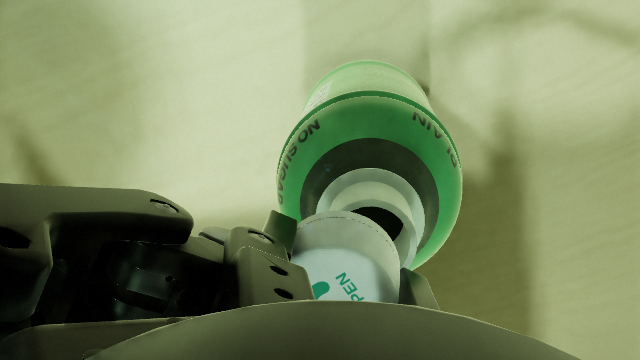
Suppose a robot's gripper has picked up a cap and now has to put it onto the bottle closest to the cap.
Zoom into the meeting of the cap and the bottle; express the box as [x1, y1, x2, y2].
[220, 130, 450, 360]
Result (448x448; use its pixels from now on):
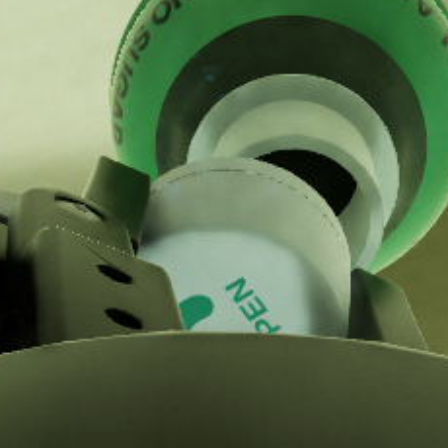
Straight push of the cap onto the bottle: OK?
Not yet. Tilt the cap's tail end 2 degrees right and 5 degrees to the near side, pivoting on its leading end. Shift the cap 8.1 mm right and 1.5 mm to the near side. Then push it straight on.
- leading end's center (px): [231, 266]
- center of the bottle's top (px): [293, 222]
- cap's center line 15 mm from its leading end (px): [222, 320]
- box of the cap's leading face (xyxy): [114, 155, 350, 370]
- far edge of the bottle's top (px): [290, 307]
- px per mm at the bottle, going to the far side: 6.8
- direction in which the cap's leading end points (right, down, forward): [0.10, -0.32, 0.94]
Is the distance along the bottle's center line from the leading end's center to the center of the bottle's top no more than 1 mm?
no
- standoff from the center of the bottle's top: 13.5 mm
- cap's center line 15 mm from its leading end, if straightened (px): [227, 311]
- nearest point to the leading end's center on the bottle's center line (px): [294, 257]
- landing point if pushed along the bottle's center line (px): [234, 231]
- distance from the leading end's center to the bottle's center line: 8.3 mm
